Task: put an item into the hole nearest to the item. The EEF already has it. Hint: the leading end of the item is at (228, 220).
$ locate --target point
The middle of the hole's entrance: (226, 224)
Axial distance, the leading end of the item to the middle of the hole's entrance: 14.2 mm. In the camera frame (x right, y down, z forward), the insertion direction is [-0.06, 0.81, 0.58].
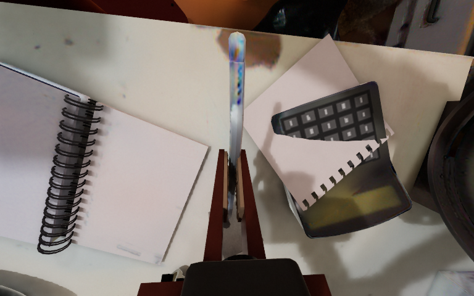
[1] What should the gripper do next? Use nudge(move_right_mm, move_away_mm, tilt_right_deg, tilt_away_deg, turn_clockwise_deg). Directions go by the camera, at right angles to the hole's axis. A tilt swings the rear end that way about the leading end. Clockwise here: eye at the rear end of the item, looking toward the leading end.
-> nudge(-2.2, 3.7, 0, 0, 0)
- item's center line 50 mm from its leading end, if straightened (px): (230, 189)
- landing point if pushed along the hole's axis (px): (228, 227)
